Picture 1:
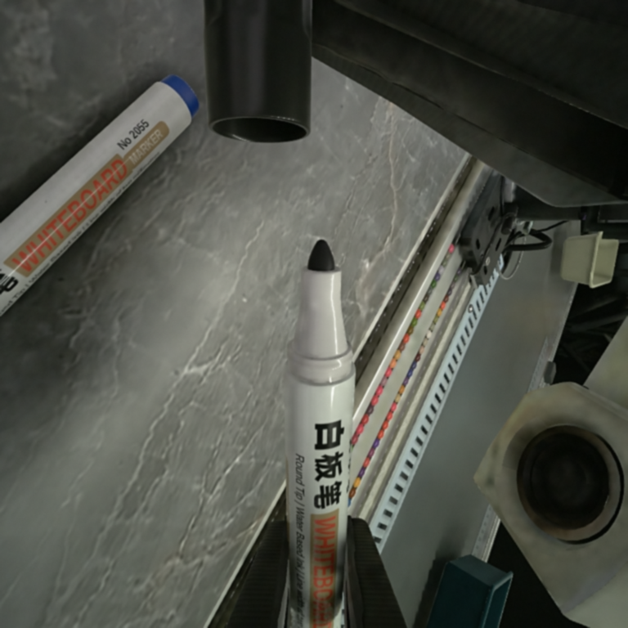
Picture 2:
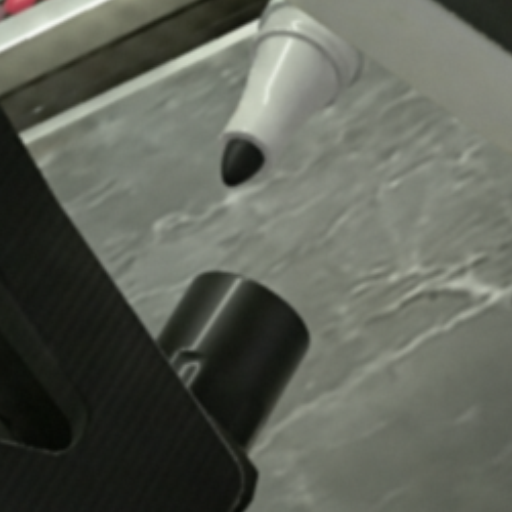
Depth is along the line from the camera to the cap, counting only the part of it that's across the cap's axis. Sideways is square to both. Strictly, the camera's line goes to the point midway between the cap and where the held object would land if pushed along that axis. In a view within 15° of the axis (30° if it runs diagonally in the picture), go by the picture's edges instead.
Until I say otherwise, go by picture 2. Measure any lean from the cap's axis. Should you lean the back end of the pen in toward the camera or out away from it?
toward

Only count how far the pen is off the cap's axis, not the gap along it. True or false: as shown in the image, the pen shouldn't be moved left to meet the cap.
True

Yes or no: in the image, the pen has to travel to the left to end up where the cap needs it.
No

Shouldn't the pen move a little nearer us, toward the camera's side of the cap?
Yes

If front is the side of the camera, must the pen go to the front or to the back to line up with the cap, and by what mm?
To the front, 4 mm.

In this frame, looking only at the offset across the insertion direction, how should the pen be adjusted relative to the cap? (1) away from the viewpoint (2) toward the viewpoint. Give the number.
2
